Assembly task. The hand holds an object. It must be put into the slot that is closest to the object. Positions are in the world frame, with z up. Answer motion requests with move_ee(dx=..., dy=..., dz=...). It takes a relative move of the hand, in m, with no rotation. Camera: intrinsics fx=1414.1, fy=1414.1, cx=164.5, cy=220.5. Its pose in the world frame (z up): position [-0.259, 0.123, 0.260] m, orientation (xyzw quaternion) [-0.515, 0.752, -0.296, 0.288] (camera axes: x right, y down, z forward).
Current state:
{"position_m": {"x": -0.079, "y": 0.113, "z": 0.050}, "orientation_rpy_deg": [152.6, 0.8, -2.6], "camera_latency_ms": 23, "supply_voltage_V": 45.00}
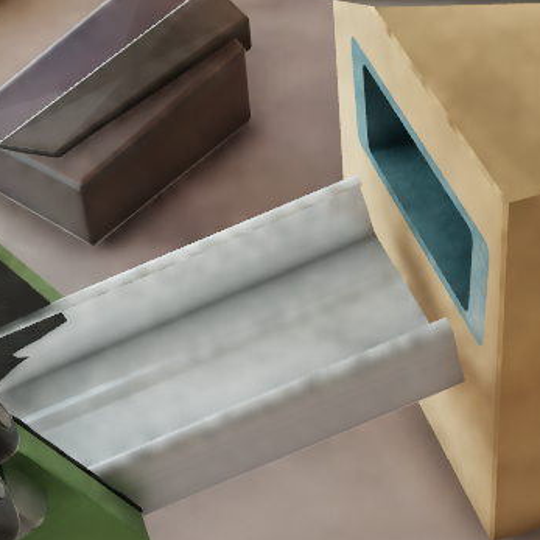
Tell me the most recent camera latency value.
23 ms
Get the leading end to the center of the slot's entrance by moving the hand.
move_ee(dx=0.008, dy=-0.005, dz=0.014)
